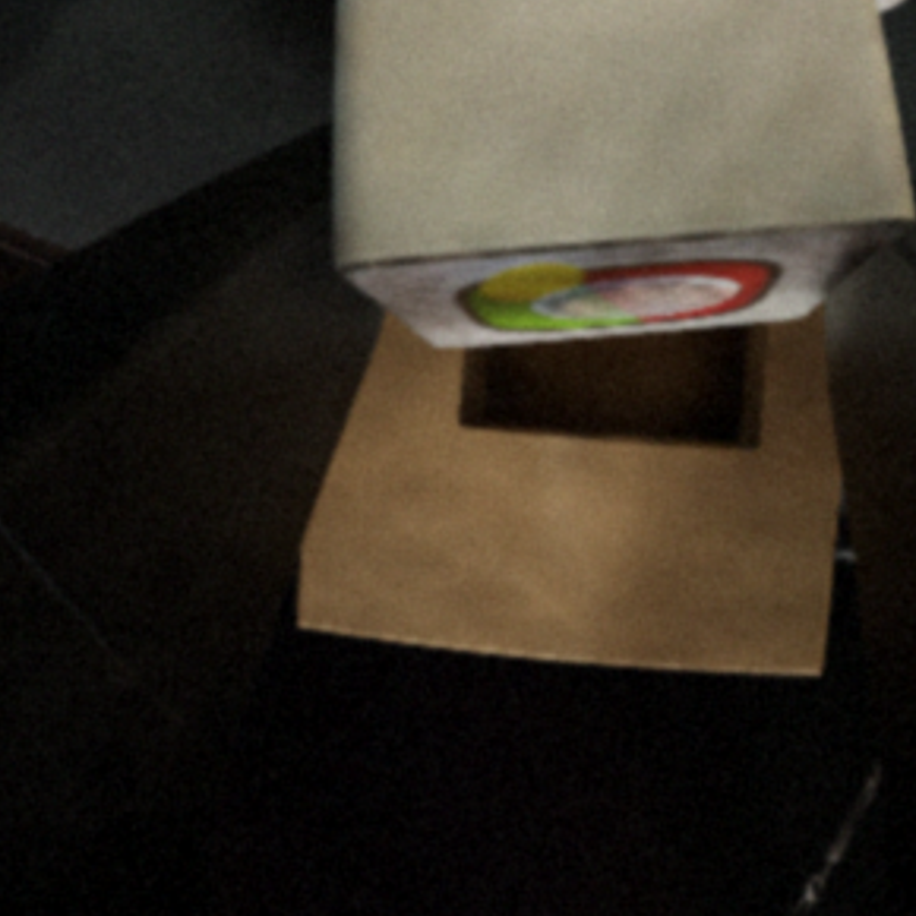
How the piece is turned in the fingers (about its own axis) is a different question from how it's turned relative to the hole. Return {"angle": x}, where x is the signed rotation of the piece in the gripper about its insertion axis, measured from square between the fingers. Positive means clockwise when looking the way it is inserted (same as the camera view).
{"angle": -10.4}
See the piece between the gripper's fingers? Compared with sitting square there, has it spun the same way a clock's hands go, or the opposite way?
It has spun the opposite way to a clock's hands, by 10.4°.
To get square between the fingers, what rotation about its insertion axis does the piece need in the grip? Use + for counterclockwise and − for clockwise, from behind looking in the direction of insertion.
-10.4°
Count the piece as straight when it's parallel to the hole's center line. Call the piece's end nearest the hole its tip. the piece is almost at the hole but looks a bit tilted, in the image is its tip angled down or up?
its tip is angled down.
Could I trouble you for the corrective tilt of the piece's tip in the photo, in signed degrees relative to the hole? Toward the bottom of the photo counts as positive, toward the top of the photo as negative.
-4.7°
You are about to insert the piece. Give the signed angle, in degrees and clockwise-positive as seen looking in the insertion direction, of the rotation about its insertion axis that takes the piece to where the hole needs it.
+9.4°
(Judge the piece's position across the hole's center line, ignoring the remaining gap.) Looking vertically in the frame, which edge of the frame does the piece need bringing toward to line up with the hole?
The bottom edge
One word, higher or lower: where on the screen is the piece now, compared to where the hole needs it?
higher
